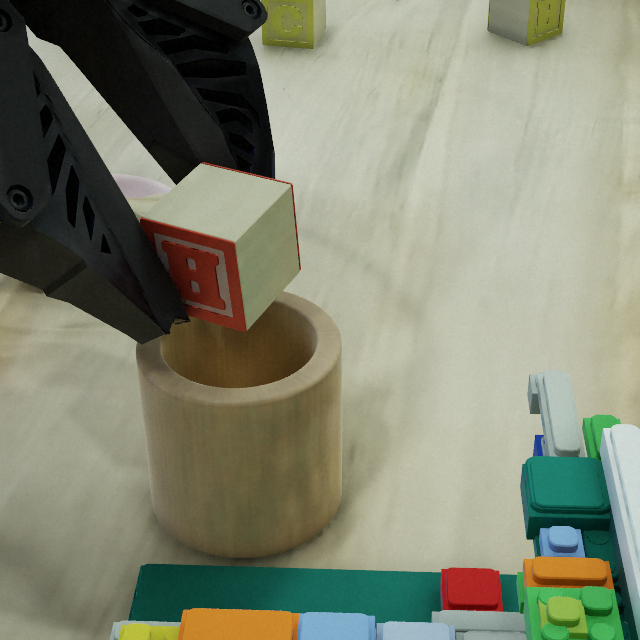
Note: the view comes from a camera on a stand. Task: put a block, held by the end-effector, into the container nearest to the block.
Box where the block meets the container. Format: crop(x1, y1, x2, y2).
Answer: crop(80, 160, 410, 490)
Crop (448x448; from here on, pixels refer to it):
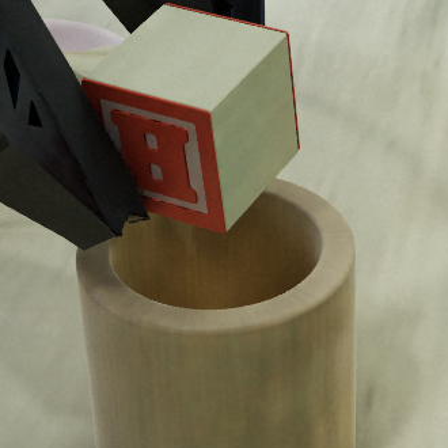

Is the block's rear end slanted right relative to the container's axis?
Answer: No

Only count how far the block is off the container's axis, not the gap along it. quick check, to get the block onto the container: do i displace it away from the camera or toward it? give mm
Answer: toward the camera, 1 mm

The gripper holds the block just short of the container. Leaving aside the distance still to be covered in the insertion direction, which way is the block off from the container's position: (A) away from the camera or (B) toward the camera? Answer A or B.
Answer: A

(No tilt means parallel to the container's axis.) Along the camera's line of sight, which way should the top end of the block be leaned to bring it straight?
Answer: Away from the camera

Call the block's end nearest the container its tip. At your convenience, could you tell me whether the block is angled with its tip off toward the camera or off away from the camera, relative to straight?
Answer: Away
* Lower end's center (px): (202, 174)
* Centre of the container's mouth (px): (215, 244)
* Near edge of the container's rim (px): (219, 308)
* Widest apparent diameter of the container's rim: 213 px
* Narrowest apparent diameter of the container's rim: 121 px
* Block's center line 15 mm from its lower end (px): (194, 113)
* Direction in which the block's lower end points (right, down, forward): [0.07, 0.78, 0.62]
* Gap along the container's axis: 17 mm
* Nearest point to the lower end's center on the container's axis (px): (212, 176)
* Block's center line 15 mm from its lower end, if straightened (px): (199, 110)
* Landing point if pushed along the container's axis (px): (206, 241)
